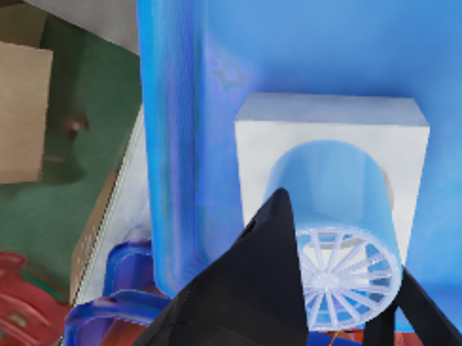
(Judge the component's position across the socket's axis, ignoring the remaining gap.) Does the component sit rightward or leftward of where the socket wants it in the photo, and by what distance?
Leftward, 3 mm

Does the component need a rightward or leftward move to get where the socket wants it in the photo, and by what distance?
Rightward, 3 mm

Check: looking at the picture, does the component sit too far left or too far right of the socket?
Too far left

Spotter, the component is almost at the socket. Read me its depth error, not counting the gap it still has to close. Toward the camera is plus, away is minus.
+9 mm
